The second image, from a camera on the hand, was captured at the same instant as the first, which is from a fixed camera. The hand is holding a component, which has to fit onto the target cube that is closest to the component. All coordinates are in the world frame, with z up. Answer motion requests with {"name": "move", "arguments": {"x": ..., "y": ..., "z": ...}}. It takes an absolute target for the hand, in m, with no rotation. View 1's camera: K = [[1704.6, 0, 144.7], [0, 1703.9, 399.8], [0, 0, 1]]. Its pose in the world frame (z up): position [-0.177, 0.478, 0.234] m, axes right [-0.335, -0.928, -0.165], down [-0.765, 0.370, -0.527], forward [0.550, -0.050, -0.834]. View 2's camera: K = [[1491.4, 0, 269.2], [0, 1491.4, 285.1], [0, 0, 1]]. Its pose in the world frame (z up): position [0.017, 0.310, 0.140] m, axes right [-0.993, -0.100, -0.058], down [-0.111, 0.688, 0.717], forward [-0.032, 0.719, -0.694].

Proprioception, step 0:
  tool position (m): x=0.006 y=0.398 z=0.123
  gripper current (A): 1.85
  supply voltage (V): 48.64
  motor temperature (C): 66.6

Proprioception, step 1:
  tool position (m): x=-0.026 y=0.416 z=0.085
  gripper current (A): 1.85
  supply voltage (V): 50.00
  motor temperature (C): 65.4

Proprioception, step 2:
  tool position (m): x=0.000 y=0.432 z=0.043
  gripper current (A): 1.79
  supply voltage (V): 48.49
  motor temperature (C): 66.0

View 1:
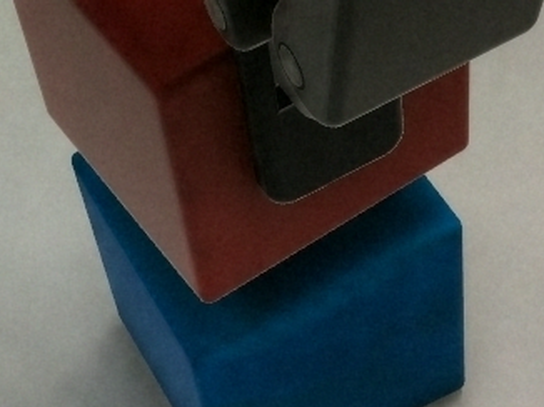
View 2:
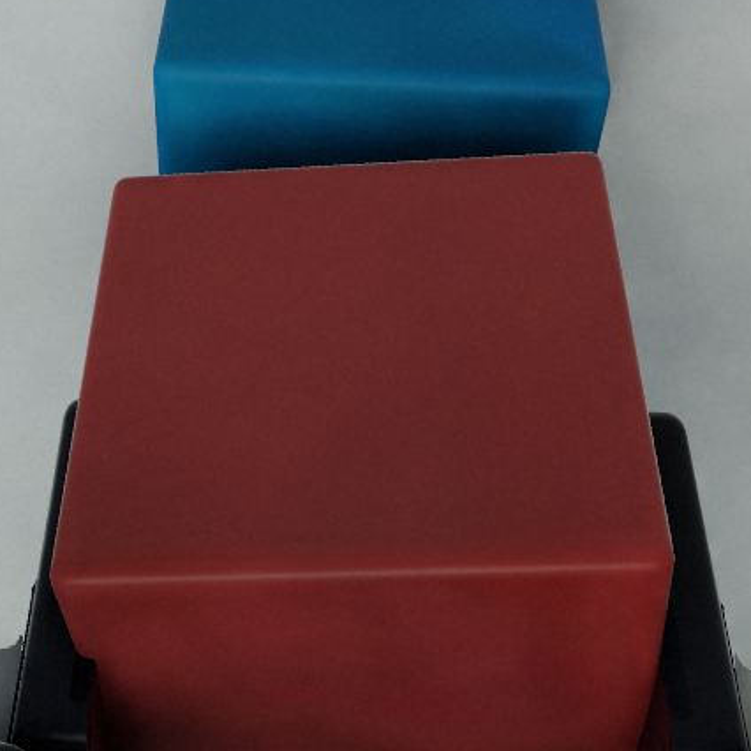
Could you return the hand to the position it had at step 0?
{"name": "move", "arguments": {"x": 0.006, "y": 0.398, "z": 0.123}}

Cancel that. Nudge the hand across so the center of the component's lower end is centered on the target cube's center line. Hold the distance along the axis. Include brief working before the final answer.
Now at x=0.000 y=0.432 z=0.043
Move by x=0.000 y=0.001 z=0.000
x: 0.000 + 0.000 = 0.000
y: 0.432 + 0.001 = 0.433
z: 0.043 + 0.000 = 0.043
Answer: {"name": "move", "arguments": {"x": 0.000, "y": 0.433, "z": 0.043}}
